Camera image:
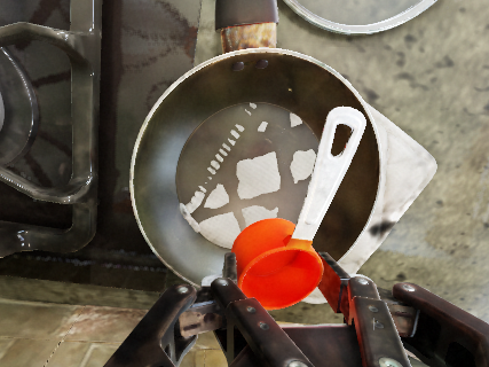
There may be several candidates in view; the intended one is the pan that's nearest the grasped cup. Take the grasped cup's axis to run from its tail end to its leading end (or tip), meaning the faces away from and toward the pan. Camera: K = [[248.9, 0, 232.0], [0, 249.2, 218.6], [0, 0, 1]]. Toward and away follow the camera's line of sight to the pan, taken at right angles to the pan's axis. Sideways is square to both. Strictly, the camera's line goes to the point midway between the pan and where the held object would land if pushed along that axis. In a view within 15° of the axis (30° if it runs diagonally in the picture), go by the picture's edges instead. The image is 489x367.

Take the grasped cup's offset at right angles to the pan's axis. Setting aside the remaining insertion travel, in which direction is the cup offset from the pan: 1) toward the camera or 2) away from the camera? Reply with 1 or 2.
2
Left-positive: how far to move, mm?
-14 mm
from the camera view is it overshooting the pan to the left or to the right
to the left
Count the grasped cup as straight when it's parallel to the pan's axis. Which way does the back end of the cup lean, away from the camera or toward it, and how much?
Away from the camera, 12 degrees.
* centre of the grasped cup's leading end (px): x=266, y=247
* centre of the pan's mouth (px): x=260, y=195
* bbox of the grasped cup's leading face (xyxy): [230, 216, 301, 273]
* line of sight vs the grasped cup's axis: 43 deg
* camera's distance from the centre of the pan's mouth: 20.2 cm
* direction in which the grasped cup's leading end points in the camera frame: [-0.17, -0.54, 0.82]
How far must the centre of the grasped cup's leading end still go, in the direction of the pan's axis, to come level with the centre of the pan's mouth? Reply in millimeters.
Unclear from this far: roughly 22 to 43 mm. A closer look would help.
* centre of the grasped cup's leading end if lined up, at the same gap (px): x=270, y=211
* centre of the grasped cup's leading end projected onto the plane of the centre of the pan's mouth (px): x=257, y=227
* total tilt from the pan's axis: 12 deg
